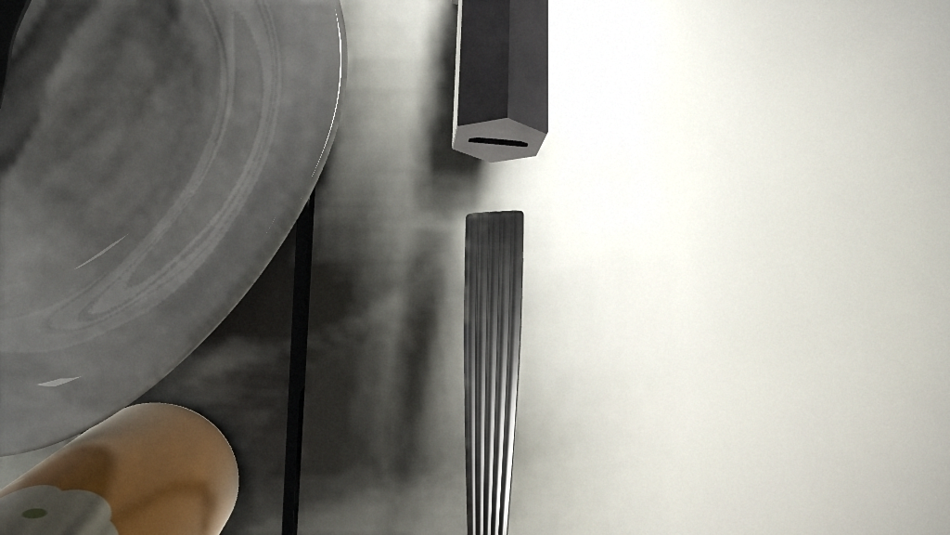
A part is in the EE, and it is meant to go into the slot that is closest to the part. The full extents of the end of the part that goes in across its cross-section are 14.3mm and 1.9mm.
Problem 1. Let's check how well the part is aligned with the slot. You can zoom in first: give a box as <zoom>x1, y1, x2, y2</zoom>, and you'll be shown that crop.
<zoom>280, 40, 730, 490</zoom>
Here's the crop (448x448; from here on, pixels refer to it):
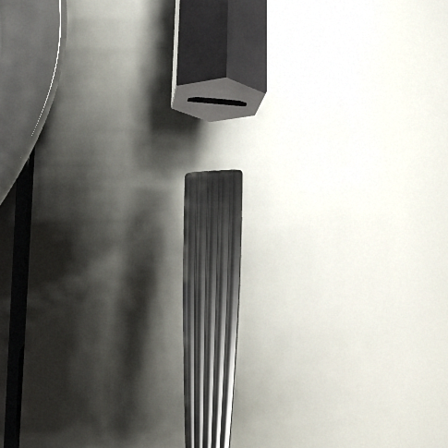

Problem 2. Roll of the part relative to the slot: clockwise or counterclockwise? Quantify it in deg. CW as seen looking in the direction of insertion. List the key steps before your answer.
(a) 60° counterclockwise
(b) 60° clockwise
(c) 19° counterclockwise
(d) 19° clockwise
Across its leading end, its midline runs from (185, 172) to (242, 169)
Matched to the slot, that would run from (184, 168) to (242, 172)
So it's rolled about 19° counterclockwise
Answer: c

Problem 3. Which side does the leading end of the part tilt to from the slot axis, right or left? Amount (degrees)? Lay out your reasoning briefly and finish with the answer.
Leading end at (213, 170)
50 mm back along its center line: (209, 381)
If it were straight, that would be at (208, 381)
The difference has a component of 1.1 px right
At about 4.53 px/mm, that's 1.1 / 4.53 = 0.2 mm
Its rear end leans asin(0.2 / 50) = 0° that way
Answer: 0°

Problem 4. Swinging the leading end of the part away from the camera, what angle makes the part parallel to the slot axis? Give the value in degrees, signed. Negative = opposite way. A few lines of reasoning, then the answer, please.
If it were straight, the part would be seen about 69° from end-on
It's seen about 67° from end-on
Its rear end leans 69 - 67 = 2° closer to the camera, so its leading end points farther from the camera
Answer: -2

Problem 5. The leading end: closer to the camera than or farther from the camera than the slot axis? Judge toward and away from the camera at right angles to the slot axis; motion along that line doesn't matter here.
closer

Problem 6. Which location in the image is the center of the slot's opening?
(217, 101)

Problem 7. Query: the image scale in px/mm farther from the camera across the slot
1.7

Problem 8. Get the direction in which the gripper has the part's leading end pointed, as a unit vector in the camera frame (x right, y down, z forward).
[0.03, -0.95, 0.31]

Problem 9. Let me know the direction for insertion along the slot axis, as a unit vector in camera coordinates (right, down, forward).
[0.03, -0.96, 0.27]

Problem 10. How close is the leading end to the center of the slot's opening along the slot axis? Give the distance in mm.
21.7 mm

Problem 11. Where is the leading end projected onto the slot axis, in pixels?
(215, 179)

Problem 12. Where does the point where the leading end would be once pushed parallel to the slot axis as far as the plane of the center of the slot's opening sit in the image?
(215, 89)
